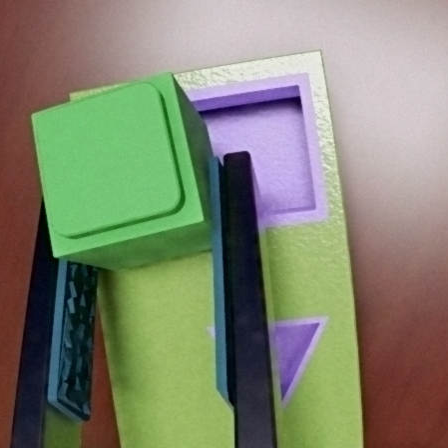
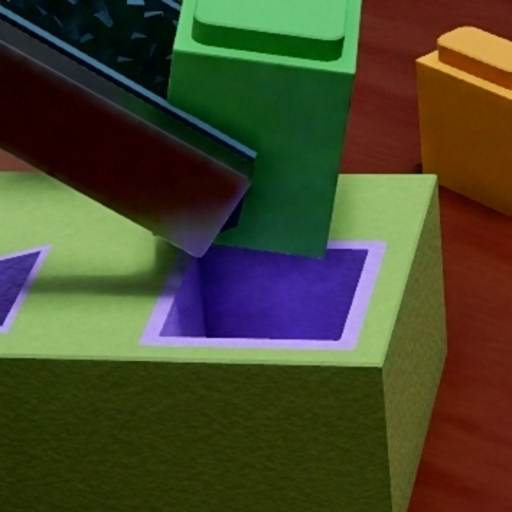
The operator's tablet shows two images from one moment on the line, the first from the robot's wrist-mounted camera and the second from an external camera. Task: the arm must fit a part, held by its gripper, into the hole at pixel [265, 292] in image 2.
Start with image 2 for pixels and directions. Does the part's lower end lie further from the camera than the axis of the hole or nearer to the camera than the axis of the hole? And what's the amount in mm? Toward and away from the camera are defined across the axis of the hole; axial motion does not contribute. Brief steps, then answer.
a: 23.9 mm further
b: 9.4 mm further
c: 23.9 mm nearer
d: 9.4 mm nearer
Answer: Leading end at (244, 202), hole at (265, 292)
Gap along the axis ≈ 5.8 mm
Pushed straight in, it lands at (247, 230)
Its miss has a component of 63.4 px further from the camera
Scale that way ≈ 2.65 px/mm
Offset = 63.4 / 2.65 = 23.9 mm
So: a
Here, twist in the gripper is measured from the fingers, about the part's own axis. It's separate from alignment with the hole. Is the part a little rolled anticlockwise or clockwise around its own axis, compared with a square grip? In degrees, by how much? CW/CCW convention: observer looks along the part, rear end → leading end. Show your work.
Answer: Across its leading end, its midline runs from (159, 191) to (329, 214)
Square in the fingers, that would run from (161, 186) to (328, 219)
So it's rolled about 6° anticlockwise
So: anticlockwise, 6 degrees
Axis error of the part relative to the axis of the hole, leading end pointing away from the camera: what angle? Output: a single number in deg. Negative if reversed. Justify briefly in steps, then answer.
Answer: If it were straight, the part would be seen about 62° from end-on
It's seen about 59° from end-on
Its rear end leans 62 - 59 = 3° nearer to the camera, so its leading end points further from the camera
So: 3
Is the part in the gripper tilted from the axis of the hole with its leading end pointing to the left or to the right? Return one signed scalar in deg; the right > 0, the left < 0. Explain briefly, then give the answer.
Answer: Leading end at (244, 202)
30 mm back along its center line: (264, 60)
If it were straight, that would be at (229, 55)
The difference has a component of 34.1 px to the right
At about 5.59 px/mm, that's 34.1 / 5.59 = 6.1 mm
Its rear end leans asin(6.1 / 30) = 12° that way, so its leading end points to the left
So: -12
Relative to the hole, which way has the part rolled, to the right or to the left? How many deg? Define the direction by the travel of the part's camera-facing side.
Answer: right, 7 degrees
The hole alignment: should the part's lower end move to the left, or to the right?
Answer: right
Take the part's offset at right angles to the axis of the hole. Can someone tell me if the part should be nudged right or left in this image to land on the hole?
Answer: It should be nudged right.
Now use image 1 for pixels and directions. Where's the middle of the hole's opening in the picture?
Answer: (246, 155)
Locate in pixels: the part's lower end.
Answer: (160, 197)
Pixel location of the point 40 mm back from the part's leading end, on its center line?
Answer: (109, 161)
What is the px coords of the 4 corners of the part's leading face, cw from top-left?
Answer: (93, 155), (206, 124), (233, 243), (114, 270)
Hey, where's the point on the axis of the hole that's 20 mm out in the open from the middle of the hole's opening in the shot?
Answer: (236, 152)
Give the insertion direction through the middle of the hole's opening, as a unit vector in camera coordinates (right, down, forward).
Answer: [0.27, -0.09, 0.96]
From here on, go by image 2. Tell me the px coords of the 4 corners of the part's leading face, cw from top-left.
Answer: (168, 148), (333, 171), (324, 259), (151, 235)
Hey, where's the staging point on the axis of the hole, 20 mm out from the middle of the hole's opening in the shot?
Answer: (256, 193)
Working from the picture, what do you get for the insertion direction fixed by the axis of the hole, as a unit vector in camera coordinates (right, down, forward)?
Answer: [0.12, 0.84, 0.53]
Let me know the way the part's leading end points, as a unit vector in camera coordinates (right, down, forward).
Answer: [-0.09, 0.80, 0.59]
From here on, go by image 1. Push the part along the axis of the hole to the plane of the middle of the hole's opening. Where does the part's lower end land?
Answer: (166, 196)
